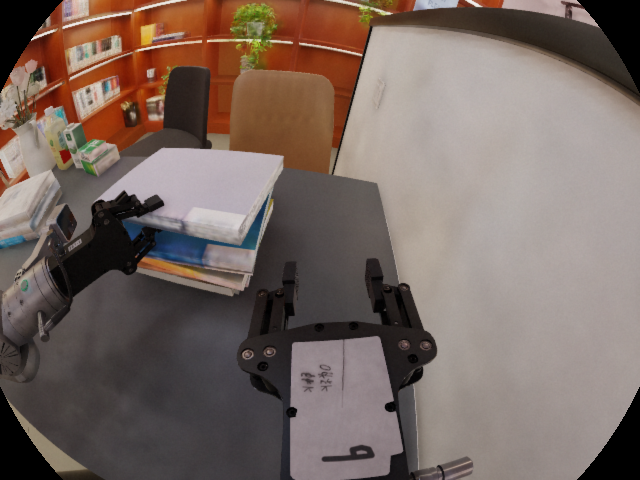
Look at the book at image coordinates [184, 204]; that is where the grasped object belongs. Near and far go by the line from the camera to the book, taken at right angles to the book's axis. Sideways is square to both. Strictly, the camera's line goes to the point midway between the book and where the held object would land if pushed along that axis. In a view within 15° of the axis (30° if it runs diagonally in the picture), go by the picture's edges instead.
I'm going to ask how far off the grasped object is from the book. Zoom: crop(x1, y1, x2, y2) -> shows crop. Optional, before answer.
crop(0, 50, 340, 390)
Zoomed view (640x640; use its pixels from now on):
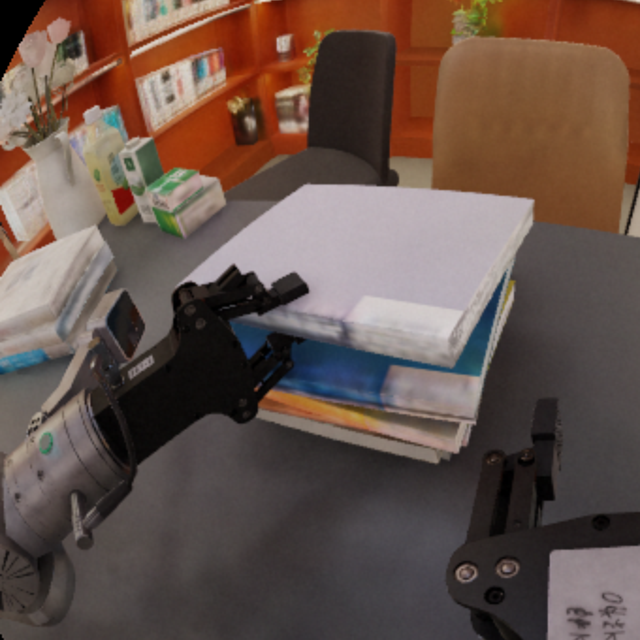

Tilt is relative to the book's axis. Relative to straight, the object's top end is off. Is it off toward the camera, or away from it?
away

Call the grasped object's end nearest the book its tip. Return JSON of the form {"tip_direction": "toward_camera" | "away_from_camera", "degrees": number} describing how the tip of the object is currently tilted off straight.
{"tip_direction": "toward_camera", "degrees": 7}

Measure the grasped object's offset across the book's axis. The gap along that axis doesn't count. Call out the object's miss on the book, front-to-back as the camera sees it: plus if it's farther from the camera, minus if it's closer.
+8.5 mm

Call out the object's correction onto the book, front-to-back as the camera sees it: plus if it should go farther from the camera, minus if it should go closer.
-8.5 mm

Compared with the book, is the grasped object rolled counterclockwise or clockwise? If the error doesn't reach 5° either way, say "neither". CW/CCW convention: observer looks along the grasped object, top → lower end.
Clockwise

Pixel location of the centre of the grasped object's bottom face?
(355, 260)

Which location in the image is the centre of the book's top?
(347, 290)

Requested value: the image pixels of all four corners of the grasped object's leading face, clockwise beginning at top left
(185, 312), (309, 204), (533, 223), (452, 369)

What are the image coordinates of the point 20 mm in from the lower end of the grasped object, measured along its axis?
(350, 236)

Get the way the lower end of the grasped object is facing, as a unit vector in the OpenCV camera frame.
[-0.11, 0.73, 0.68]

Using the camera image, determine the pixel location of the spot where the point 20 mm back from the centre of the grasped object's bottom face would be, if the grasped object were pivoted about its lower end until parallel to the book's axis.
(350, 238)

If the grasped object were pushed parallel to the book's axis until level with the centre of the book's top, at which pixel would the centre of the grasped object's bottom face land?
(359, 279)
